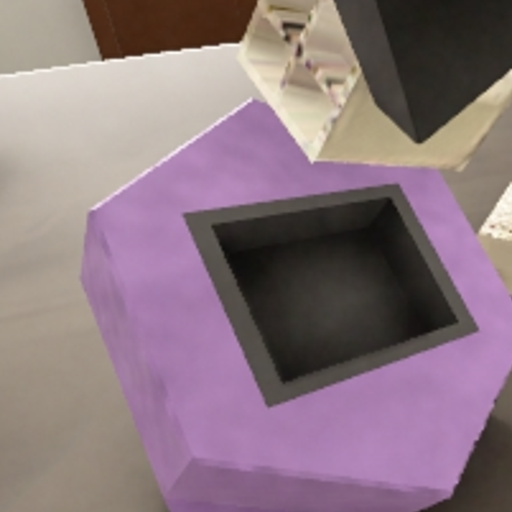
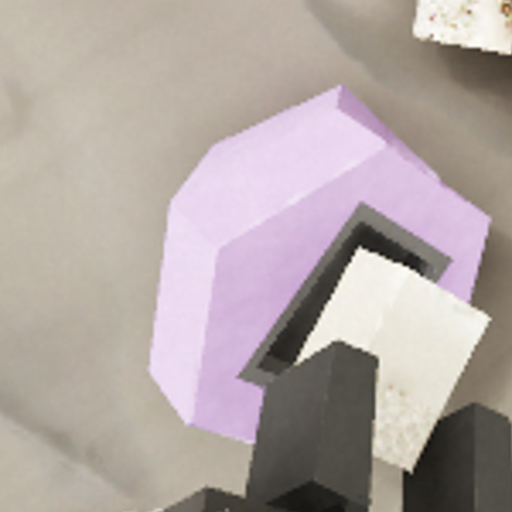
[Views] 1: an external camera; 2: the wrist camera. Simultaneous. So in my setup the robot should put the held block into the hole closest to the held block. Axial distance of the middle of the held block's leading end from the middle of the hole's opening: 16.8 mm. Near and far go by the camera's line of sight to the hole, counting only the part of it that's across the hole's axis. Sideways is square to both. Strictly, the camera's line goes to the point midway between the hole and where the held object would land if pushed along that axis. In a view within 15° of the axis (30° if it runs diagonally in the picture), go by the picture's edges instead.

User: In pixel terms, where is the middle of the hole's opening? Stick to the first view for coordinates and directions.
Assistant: [343, 277]

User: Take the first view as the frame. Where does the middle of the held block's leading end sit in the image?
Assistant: [356, 119]

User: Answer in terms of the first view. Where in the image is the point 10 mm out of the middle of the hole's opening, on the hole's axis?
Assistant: [375, 236]

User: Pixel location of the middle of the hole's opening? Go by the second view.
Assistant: [351, 315]

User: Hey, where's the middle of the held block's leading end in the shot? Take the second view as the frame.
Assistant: [360, 343]

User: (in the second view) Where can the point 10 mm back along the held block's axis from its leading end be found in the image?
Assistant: [396, 364]

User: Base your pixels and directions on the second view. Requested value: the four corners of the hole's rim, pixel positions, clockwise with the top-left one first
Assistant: [359, 220], [437, 268], [344, 401], [256, 367]

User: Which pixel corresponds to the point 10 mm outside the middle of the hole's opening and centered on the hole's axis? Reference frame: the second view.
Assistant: [384, 345]

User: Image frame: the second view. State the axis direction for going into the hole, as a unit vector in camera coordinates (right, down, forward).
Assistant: [-0.61, -0.40, 0.69]

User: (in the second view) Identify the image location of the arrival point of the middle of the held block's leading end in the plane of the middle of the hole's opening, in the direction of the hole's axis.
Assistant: [304, 290]

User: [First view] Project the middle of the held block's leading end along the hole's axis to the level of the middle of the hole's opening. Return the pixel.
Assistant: [308, 203]

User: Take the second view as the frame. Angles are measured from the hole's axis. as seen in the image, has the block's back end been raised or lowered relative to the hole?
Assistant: it's been raised.

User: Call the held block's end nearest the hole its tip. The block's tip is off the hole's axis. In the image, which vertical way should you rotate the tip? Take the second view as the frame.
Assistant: Up

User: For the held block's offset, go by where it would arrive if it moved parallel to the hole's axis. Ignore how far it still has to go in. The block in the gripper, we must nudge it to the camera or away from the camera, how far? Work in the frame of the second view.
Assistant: Away from the camera, 12 mm.

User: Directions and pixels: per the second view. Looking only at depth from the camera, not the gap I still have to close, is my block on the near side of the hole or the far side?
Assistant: It's on the near side.

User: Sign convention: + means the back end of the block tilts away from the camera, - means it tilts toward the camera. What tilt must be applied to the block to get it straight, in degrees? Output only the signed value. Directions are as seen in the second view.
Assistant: +13

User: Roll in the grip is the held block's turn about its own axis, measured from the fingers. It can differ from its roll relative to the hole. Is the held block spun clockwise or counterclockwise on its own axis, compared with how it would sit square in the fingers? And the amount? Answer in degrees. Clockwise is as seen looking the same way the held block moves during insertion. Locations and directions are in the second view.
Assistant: clockwise, 1°

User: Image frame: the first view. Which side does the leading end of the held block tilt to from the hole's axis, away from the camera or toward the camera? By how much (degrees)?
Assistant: toward, 15°

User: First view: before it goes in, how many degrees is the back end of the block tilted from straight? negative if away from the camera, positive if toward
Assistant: -15°
